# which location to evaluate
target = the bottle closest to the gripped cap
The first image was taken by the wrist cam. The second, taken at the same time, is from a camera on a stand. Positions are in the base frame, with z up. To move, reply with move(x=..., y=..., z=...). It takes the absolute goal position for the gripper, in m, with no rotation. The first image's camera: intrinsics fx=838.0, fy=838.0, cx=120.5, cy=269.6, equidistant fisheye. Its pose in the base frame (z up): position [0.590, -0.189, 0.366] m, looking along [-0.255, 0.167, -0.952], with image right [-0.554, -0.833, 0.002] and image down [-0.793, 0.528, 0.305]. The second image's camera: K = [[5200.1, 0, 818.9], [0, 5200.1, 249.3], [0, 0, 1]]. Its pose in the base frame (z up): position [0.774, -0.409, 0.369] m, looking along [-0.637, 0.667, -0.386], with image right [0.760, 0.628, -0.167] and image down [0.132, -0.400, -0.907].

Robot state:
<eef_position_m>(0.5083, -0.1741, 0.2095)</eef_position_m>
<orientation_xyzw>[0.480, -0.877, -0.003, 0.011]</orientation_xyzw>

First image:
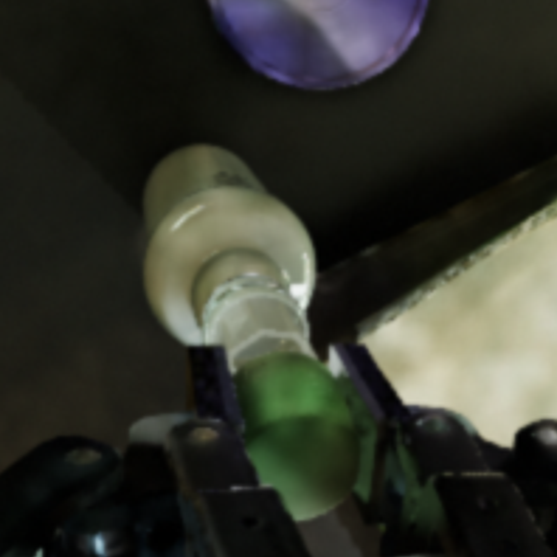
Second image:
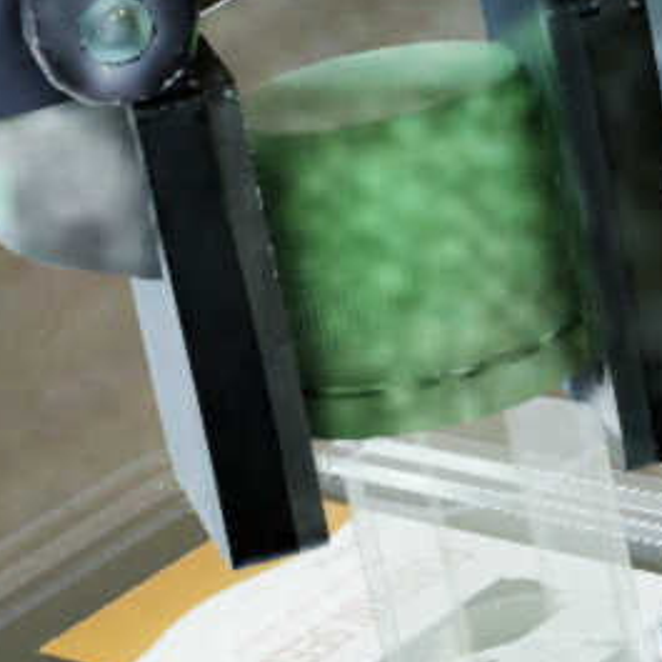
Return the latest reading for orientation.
[0.480, -0.877, -0.003, 0.011]
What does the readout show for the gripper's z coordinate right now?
0.2095
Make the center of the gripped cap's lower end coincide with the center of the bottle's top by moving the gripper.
move(x=0.5128, y=-0.1755, z=0.2049)
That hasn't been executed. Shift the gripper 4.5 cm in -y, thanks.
move(x=0.5083, y=-0.2191, z=0.2095)
